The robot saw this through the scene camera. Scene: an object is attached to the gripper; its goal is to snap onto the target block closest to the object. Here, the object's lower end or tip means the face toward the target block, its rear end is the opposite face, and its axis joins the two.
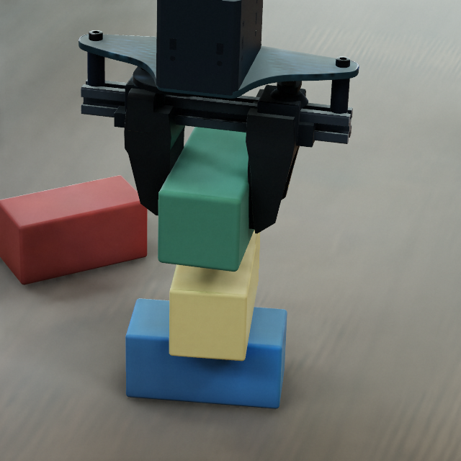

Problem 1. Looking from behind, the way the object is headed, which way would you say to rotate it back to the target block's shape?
Counterclockwise.
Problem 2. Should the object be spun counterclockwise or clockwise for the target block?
Counterclockwise
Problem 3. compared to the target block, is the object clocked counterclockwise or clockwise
clockwise
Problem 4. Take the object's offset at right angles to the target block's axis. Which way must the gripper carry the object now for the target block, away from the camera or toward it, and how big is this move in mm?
Away from the camera, 6 mm.
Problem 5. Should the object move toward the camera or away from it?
away
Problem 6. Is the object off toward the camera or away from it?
toward
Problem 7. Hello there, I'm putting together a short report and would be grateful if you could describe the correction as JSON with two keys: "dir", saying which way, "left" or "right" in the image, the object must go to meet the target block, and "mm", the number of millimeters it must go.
{"dir": "right", "mm": 1}
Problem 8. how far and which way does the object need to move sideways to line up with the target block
1 mm right
